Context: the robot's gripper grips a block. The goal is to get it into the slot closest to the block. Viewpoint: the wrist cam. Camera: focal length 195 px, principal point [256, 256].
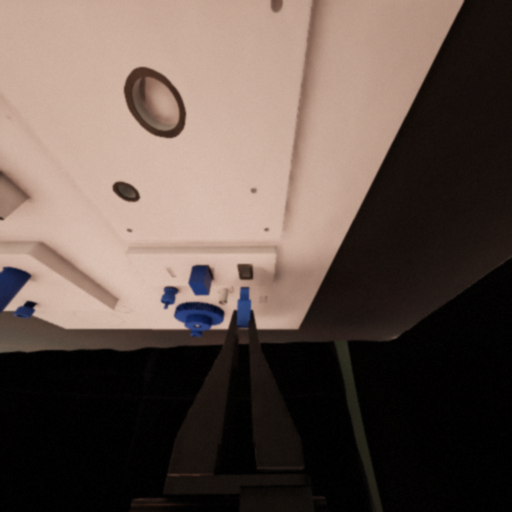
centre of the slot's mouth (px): [245, 272]
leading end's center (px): [244, 291]
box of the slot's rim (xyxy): [240, 265, 250, 278]
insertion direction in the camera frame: [0.00, -0.79, 0.61]
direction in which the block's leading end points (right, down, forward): [0.01, -0.87, 0.49]
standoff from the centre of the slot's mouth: 21 mm
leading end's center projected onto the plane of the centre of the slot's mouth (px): [245, 268]
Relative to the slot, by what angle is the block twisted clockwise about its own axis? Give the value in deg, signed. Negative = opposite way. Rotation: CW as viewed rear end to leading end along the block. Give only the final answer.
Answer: 6
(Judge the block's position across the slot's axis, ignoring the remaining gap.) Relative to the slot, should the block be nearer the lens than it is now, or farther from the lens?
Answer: Farther
